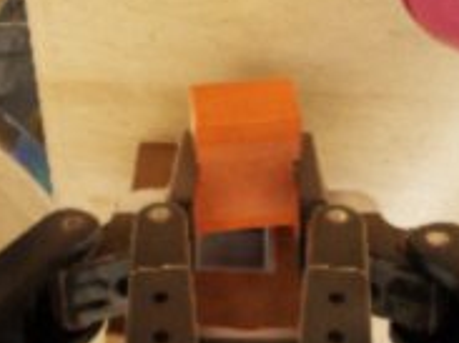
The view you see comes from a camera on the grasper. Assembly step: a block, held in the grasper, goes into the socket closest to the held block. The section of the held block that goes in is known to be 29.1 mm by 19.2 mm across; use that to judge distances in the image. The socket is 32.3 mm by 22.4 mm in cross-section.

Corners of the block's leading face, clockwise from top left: (195, 185), (288, 177), (301, 225), (199, 235)
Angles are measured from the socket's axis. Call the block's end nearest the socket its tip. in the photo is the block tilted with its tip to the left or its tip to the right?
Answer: right
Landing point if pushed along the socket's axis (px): (245, 221)
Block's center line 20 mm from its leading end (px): (246, 151)
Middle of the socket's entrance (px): (214, 232)
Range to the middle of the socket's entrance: 20.5 cm
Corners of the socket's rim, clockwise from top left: (162, 198), (268, 203), (271, 268), (154, 263)
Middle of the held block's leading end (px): (246, 205)
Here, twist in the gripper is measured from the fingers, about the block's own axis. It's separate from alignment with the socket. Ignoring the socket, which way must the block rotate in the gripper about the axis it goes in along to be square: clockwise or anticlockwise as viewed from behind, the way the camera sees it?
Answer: clockwise
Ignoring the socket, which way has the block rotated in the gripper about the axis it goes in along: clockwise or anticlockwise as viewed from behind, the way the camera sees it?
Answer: anticlockwise
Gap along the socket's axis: 7 mm
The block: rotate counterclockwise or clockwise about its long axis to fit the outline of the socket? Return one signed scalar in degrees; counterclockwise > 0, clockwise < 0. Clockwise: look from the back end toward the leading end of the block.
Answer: -7
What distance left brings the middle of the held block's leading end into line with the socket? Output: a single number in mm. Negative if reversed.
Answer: 9
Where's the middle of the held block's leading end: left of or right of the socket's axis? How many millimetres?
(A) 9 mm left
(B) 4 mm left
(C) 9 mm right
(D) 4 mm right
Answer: C
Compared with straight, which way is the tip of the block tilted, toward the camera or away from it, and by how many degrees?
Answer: Toward the camera, 5°
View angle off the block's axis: 45°
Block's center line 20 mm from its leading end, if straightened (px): (250, 155)
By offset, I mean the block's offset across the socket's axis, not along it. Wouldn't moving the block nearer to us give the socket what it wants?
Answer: Yes
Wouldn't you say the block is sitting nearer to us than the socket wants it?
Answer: No
